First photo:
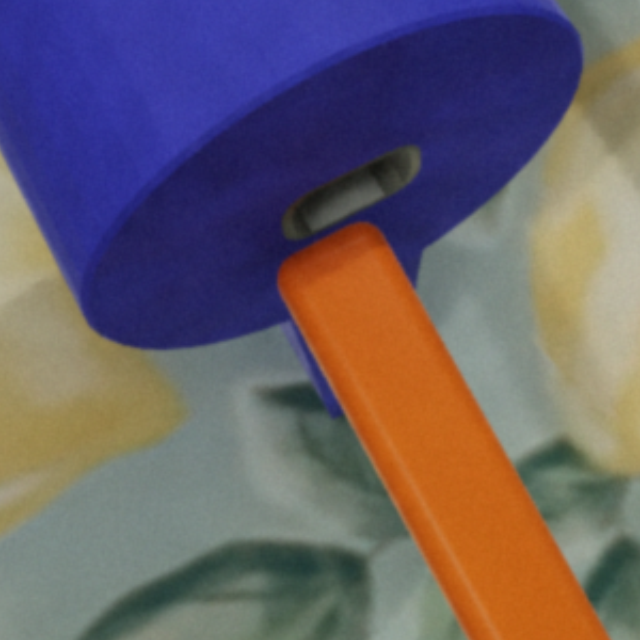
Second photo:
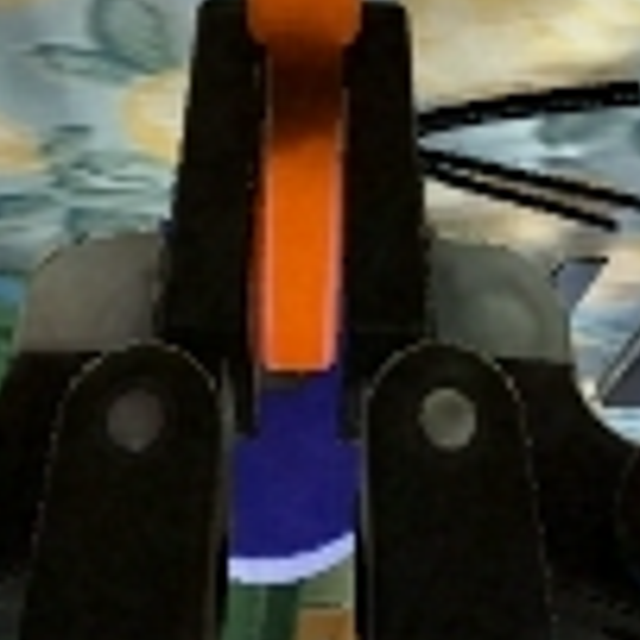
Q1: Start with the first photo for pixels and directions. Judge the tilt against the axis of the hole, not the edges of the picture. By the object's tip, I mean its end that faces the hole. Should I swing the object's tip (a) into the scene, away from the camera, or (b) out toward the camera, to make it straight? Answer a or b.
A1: a
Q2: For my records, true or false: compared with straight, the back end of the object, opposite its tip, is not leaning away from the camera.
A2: False
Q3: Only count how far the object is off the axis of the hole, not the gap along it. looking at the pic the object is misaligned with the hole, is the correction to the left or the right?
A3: to the right
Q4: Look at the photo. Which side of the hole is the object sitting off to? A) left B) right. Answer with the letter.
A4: A
